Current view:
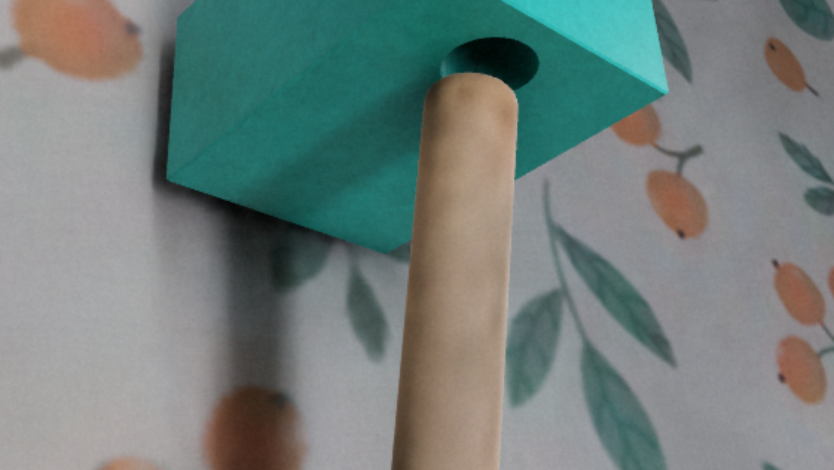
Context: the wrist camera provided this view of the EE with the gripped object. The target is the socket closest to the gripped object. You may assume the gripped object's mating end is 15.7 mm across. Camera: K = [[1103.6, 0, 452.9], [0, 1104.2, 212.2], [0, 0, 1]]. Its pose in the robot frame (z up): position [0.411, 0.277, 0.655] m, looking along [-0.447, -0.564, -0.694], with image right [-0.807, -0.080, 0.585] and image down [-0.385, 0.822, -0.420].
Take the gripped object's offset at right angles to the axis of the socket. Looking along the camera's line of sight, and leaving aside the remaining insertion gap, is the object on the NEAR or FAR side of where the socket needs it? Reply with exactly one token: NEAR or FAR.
FAR

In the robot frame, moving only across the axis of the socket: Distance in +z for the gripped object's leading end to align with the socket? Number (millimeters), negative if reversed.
3

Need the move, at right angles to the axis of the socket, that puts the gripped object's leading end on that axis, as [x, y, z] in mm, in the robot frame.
[-1.1, -0.2, 3.5]

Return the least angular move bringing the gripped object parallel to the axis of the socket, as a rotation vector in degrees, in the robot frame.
[9, 2, 3]

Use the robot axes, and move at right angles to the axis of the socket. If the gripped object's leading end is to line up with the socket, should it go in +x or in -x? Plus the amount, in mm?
-x, 1 mm

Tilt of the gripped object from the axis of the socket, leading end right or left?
Right

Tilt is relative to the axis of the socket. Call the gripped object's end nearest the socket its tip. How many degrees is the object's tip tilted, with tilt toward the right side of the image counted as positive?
8°

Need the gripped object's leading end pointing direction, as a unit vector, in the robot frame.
[0.13, -0.98, 0.16]

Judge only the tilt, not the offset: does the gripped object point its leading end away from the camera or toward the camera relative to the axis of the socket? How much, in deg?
Toward, 6°

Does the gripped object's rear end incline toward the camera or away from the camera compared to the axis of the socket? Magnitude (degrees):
Away, 6°

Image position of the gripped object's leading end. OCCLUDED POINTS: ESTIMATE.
(472, 82)

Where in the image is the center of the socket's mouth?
(489, 67)

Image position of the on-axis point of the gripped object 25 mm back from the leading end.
(462, 220)

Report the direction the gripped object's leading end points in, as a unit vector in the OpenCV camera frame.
[0.07, -0.92, 0.38]

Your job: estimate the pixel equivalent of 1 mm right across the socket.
6.0

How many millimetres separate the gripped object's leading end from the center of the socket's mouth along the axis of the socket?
1 mm

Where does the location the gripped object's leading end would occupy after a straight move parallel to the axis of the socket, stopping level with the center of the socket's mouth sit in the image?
(472, 76)
